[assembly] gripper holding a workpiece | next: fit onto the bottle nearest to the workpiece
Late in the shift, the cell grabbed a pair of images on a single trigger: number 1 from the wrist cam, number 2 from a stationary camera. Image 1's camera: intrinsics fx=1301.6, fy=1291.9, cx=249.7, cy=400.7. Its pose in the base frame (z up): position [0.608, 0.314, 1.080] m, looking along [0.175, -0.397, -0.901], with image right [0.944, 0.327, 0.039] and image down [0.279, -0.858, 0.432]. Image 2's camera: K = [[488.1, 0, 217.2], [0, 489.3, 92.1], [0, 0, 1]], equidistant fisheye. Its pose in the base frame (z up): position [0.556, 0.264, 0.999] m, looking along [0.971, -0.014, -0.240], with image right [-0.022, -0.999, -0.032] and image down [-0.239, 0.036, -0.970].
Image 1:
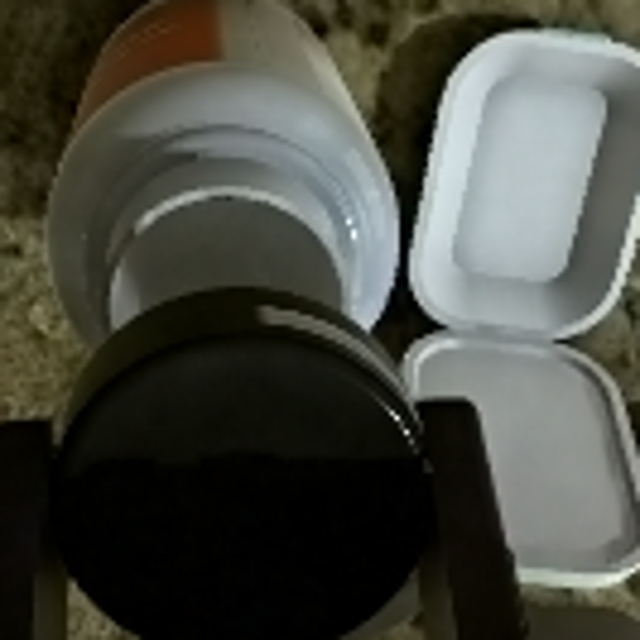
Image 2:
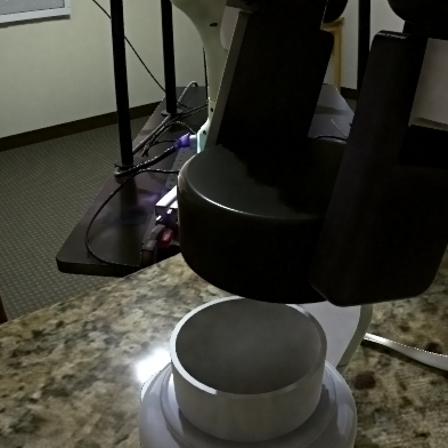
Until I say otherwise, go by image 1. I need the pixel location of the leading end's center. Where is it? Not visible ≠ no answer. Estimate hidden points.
[239, 448]

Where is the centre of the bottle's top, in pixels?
[226, 308]

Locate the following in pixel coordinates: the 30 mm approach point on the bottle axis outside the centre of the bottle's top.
[233, 413]

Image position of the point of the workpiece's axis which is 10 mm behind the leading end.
[242, 494]

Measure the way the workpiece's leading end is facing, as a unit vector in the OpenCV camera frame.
[-0.04, -0.46, 0.89]

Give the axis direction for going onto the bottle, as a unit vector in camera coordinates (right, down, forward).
[-0.04, -0.43, 0.90]

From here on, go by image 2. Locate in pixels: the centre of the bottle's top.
[247, 341]

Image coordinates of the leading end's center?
[287, 240]

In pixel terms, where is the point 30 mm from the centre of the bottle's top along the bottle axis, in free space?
[247, 213]

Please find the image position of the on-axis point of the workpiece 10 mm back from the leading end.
[289, 192]

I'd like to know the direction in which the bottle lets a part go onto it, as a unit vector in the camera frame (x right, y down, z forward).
[0.03, 0.97, 0.24]

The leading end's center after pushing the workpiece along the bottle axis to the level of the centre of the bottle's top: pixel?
[283, 327]

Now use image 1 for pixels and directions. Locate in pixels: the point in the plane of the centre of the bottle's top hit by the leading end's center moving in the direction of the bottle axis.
[234, 369]

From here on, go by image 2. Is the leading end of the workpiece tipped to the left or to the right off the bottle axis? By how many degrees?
Left, 1.5 deg

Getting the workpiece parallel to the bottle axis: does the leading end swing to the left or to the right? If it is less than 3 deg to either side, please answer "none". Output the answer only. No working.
none

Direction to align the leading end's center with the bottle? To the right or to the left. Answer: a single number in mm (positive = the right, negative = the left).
-7.2

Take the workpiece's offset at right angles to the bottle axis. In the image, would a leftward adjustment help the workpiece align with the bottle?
Yes

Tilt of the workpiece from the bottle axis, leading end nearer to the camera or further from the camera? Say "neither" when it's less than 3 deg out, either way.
neither

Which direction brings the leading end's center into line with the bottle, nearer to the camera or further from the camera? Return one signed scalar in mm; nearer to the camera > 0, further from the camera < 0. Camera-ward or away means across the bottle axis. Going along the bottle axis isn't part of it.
4.5
